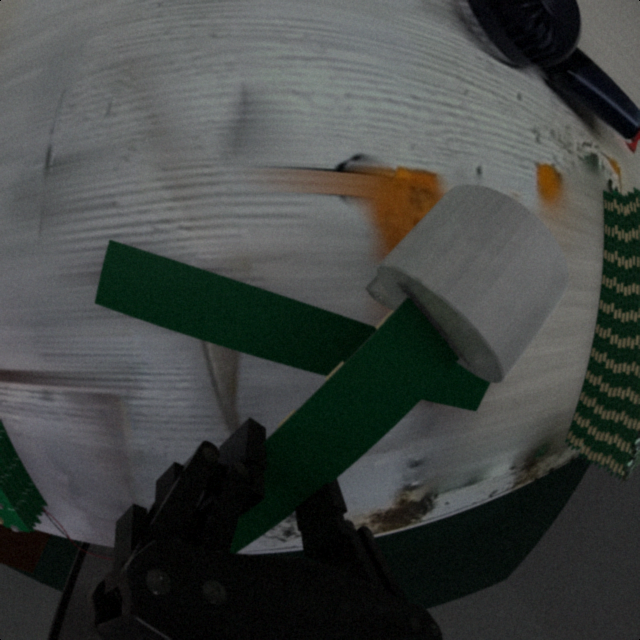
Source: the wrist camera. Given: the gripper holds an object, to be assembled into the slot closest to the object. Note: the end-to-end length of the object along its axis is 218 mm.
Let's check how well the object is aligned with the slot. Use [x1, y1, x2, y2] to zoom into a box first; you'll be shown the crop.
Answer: [210, 230, 540, 560]
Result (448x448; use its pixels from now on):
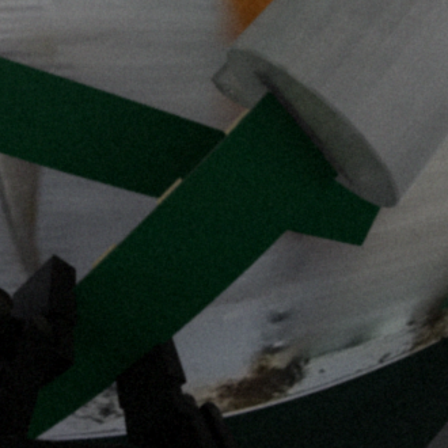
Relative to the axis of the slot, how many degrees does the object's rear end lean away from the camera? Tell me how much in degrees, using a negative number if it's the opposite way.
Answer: 1
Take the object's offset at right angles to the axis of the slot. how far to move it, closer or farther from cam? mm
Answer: closer, 2.3 mm
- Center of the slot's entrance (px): (308,131)
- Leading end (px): (305,133)
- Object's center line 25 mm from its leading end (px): (232,210)
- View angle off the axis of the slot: 78°
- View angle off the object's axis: 79°
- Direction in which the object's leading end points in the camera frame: [0.69, -0.72, -0.04]
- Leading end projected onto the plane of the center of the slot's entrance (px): (306,132)
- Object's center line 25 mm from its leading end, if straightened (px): (233,210)
